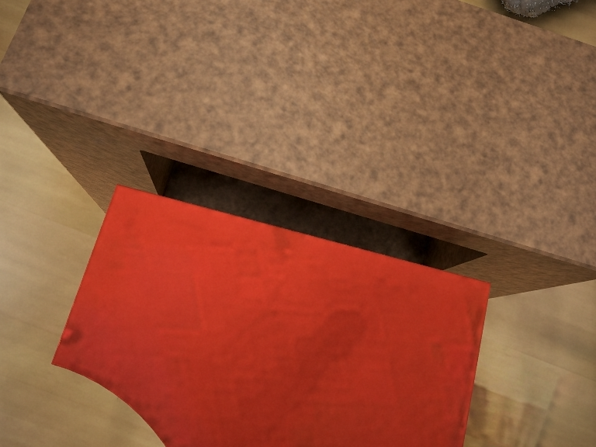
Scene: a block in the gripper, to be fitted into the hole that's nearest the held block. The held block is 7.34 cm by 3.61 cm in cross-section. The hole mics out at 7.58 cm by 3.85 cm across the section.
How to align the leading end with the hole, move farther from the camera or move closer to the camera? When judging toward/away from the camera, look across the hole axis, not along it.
farther
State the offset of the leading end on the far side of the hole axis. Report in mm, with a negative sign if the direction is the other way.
-8.4
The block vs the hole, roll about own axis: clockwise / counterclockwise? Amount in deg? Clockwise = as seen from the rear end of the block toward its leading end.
6 deg counterclockwise
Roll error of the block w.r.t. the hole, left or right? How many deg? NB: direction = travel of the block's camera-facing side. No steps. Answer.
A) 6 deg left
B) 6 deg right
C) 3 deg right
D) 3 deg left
A
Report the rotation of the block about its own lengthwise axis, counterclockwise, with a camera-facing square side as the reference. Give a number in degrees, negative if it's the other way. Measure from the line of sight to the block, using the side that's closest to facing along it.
0
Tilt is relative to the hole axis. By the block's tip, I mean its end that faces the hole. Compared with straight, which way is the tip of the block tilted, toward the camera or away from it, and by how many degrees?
Toward the camera, 2°
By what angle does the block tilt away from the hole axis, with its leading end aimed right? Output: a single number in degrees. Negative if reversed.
0
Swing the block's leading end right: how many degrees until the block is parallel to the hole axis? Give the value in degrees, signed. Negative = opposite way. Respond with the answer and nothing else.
0
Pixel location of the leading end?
(298, 249)
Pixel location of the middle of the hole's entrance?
(304, 224)
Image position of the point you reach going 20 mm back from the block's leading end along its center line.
(275, 338)
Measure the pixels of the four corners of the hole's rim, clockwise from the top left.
(139, 149), (489, 254), (421, 277), (160, 201)
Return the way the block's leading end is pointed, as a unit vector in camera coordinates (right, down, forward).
[0.25, -0.94, 0.24]
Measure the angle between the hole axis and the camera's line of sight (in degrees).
75
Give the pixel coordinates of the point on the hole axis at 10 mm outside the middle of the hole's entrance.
(293, 263)
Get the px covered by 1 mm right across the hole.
4.1
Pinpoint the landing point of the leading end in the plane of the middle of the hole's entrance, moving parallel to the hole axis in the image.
(307, 215)
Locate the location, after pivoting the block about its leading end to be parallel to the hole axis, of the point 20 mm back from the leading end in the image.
(274, 338)
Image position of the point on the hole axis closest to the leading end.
(295, 256)
